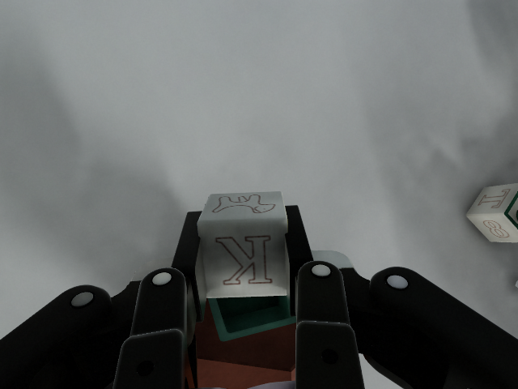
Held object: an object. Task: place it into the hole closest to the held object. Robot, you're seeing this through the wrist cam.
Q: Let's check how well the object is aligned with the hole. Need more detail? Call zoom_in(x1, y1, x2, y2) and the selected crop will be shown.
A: zoom_in(150, 139, 400, 389)
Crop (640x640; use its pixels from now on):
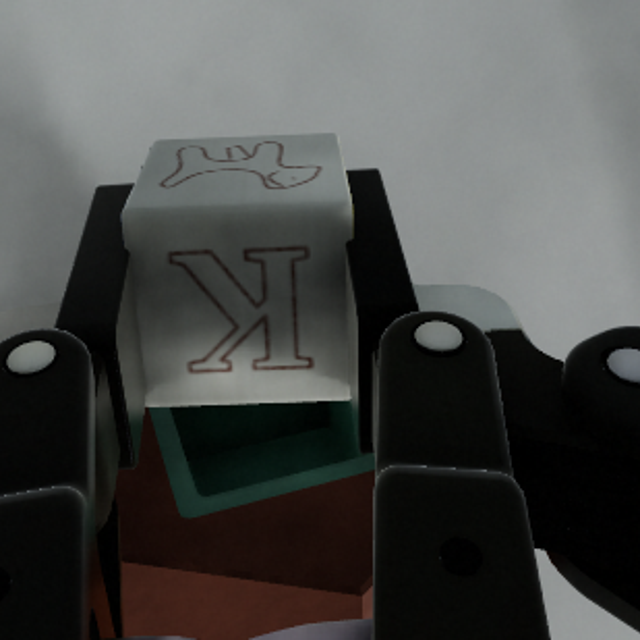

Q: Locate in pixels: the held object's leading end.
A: (252, 348)

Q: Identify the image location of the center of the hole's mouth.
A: (270, 411)

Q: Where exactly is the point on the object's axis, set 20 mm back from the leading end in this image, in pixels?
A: (245, 231)

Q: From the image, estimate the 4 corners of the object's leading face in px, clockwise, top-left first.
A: (167, 304), (342, 297), (357, 404), (140, 411)

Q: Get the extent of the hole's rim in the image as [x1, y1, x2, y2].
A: [160, 344, 397, 498]

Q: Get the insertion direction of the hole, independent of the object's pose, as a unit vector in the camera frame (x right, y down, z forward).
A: [0.04, 0.94, 0.33]

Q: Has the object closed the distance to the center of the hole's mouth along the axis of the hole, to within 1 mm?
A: no

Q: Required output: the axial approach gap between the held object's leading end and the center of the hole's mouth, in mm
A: 13.7

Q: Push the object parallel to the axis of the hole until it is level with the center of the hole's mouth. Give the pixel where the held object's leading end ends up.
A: (256, 422)

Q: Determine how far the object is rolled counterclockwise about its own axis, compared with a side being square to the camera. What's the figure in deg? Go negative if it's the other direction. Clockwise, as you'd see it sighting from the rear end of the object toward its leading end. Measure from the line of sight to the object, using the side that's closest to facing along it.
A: -4

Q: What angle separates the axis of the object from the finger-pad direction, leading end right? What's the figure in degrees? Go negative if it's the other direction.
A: 0

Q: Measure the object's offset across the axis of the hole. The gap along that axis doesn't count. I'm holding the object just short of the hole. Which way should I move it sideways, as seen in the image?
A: Right.

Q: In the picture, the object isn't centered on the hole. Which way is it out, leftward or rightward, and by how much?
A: Leftward, 2.4 mm

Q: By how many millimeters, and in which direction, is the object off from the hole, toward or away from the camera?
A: 2.6 mm toward the camera

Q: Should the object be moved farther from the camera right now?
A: Yes

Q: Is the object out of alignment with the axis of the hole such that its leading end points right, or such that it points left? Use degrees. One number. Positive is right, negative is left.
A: 0

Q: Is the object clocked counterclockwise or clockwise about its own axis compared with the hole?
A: clockwise

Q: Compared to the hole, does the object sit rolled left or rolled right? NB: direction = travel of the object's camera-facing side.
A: left

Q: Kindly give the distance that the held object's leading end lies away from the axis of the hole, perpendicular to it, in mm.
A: 3.5

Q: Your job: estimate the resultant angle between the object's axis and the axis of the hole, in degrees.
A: 1
